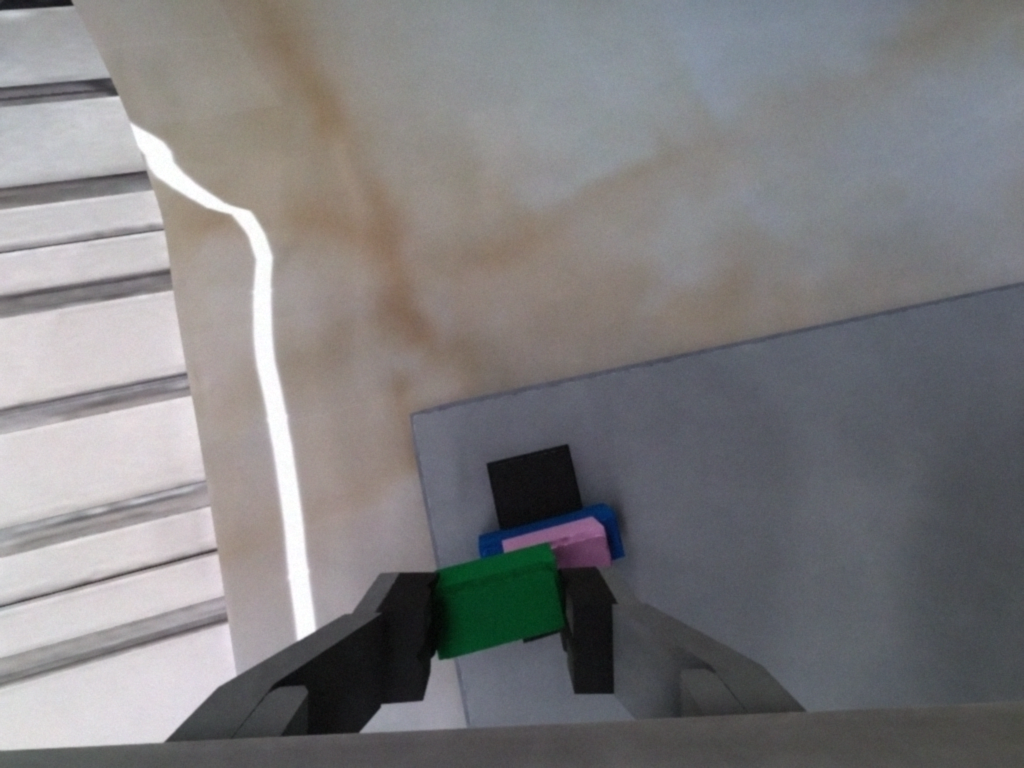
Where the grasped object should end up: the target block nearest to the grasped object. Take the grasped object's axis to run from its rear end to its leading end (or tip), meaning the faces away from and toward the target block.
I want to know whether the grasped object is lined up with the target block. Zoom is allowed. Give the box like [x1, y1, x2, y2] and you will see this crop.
[370, 388, 750, 768]
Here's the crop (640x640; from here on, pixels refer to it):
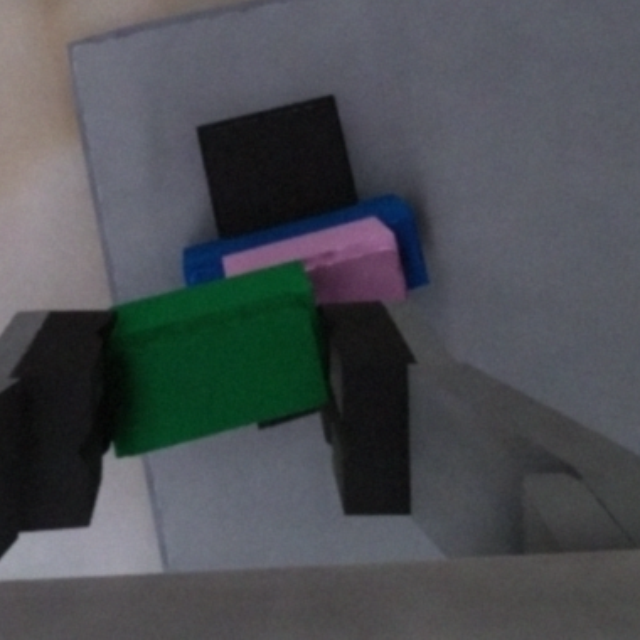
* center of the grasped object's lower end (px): [216, 332]
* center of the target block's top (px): [324, 306]
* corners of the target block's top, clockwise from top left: [233, 288], [394, 244], [412, 323], [250, 371]
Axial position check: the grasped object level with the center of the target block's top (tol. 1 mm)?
no
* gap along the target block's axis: 6.6 mm
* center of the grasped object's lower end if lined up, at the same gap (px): [335, 326]
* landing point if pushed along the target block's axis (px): [214, 311]
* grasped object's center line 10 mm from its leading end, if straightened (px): [220, 372]
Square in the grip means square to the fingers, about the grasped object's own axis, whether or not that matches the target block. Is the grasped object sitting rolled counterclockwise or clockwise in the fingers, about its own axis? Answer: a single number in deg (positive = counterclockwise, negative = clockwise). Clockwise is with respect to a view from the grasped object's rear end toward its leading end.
12.3
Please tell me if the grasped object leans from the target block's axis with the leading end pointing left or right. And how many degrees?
right, 3.5°
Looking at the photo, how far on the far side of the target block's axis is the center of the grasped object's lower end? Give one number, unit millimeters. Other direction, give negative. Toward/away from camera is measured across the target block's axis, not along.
-6.1
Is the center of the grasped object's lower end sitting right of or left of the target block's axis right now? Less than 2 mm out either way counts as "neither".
left
